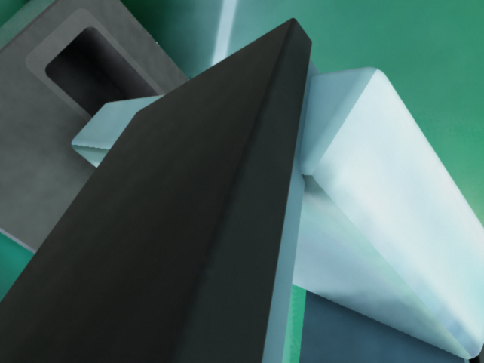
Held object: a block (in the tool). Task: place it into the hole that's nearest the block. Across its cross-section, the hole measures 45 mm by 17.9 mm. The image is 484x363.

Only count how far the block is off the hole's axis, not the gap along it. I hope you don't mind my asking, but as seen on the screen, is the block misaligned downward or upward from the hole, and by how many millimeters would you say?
Downward, 16.3 mm
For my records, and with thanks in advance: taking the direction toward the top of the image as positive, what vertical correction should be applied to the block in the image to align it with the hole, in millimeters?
+16.3 mm
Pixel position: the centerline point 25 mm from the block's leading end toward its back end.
[187, 180]
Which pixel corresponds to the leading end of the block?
[146, 171]
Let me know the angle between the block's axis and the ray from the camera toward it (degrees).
23°
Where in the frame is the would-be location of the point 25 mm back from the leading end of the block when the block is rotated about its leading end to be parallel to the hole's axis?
[189, 190]
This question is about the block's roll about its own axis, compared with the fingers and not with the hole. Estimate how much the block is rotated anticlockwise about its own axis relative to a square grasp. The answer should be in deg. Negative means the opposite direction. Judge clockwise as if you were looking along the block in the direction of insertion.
0
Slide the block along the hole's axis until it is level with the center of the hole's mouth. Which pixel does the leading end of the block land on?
[138, 168]
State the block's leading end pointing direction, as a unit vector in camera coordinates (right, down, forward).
[-0.59, -0.04, 0.80]
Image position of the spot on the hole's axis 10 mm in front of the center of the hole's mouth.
[142, 108]
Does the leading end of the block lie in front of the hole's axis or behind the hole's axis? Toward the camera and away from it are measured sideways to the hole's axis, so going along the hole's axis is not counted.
Behind
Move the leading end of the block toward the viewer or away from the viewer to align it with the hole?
Toward
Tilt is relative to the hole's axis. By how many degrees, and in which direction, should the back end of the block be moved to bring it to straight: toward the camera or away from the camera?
3°, away from the camera
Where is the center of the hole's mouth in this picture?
[128, 106]
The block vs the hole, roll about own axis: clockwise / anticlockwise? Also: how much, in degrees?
0°
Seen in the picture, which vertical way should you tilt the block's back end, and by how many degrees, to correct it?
Down, 5°
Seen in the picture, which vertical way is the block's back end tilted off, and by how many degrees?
Up, 5°
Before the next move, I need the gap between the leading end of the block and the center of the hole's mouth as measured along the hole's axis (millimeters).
5.7 mm
